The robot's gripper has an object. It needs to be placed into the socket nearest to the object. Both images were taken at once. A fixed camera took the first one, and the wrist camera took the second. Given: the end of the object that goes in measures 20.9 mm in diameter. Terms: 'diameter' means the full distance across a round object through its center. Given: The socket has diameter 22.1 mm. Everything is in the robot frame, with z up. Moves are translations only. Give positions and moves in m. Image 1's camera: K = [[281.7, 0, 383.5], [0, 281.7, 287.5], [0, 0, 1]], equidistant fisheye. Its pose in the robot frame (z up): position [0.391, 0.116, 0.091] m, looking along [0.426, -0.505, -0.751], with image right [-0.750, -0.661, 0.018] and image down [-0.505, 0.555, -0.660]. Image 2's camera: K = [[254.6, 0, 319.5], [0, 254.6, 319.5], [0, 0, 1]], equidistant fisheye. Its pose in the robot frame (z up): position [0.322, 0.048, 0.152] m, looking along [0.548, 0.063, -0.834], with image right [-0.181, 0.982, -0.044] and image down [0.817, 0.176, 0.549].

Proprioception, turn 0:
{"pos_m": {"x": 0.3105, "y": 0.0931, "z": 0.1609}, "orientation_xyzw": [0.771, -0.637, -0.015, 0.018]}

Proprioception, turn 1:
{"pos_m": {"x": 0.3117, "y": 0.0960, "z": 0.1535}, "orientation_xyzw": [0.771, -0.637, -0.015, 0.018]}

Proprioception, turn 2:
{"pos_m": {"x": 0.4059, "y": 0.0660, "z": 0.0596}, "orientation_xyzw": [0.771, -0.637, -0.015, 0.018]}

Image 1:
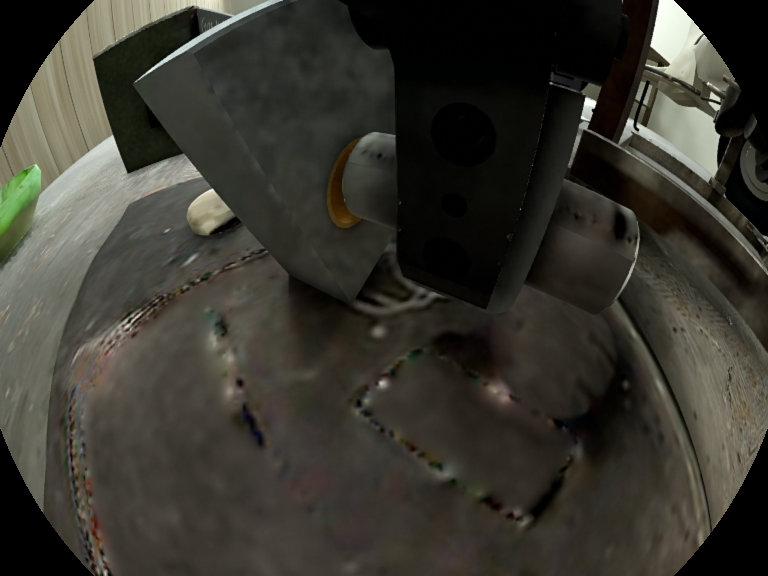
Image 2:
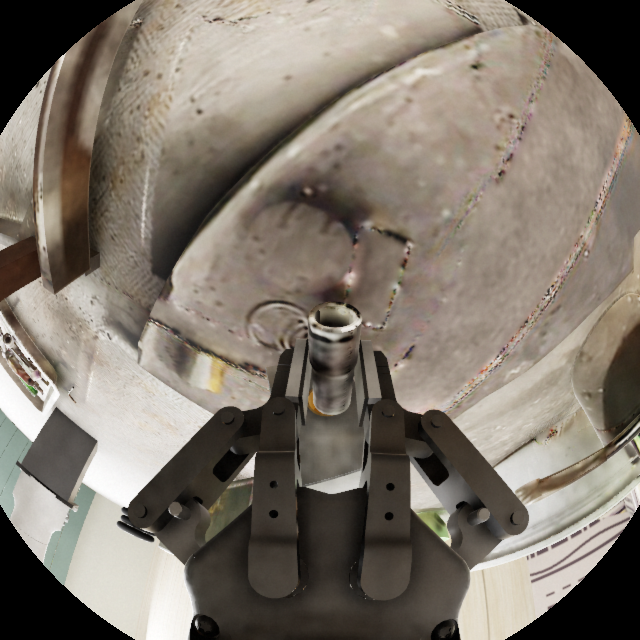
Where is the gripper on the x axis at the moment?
0.4059
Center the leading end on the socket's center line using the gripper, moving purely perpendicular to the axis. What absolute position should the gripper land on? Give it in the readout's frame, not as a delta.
{"x": 0.4065, "y": 0.0633, "z": 0.0545}
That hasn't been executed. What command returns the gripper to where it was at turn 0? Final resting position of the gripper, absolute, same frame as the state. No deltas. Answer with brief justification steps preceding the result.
Now at {"x": 0.4059, "y": 0.0660, "z": 0.0596}
Move by {"x": -0.0954, "y": 0.0271, "z": 0.1013}
x: 0.4059 - 0.0954 = 0.3105
y: 0.0660 + 0.0271 = 0.0931
z: 0.0596 + 0.1013 = 0.1609
So: {"x": 0.3105, "y": 0.0931, "z": 0.1609}
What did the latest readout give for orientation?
[0.771, -0.637, -0.015, 0.018]
